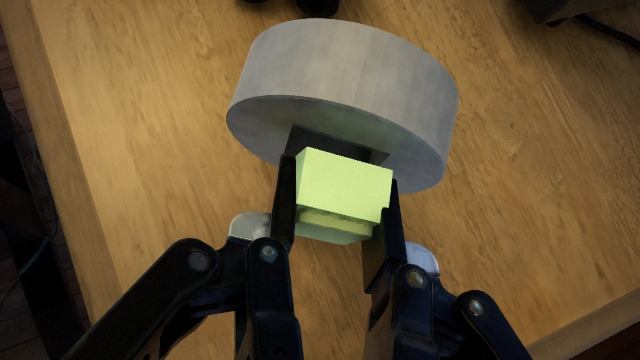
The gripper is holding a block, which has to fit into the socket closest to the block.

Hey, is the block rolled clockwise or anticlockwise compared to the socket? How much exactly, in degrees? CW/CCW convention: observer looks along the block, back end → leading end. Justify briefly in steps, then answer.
Across its leading end, its midline runs from [292, 158] to [372, 180]
Matched to the socket, that would run from [290, 161] to [375, 178]
So it's rolled about 11° clockwise
Answer: 11° clockwise

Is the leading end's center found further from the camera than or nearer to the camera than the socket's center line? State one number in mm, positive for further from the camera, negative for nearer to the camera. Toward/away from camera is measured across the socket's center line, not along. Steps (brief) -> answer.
Leading end at [333, 169], socket at [332, 154]
Gap along the axis ≈ 10.8 mm
Pushed straight in, it lands at [340, 143]
Its miss has a component of 13.3 px nearer to the camera
Scale that way ≈ 0.96 px/mm
Offset = 13.3 / 0.96 = 13.9 mm
Answer: -13.9

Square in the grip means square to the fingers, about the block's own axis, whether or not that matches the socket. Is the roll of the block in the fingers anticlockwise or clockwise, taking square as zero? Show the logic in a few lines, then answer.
Across its leading end, its midline runs from [292, 158] to [372, 180]
Square in the fingers, that would run from [290, 160] to [375, 178]
So it's rolled about 8° clockwise
Answer: Clockwise

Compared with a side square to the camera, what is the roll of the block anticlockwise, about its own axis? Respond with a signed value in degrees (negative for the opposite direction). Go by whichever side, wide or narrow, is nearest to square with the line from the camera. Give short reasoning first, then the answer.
Across its leading end, its midline runs from [292, 158] to [372, 180]
Square to the camera, that would run from [290, 163] to [377, 176]
So it's rolled about 20° clockwise
Answer: -20

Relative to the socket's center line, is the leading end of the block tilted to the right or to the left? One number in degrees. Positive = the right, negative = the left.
-6

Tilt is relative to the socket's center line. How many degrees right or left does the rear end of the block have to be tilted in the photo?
6° left.

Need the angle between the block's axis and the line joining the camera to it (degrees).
72

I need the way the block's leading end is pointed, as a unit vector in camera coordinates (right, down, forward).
[0.15, -0.95, 0.28]

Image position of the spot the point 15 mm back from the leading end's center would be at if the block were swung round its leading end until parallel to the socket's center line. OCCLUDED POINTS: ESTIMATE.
[322, 208]
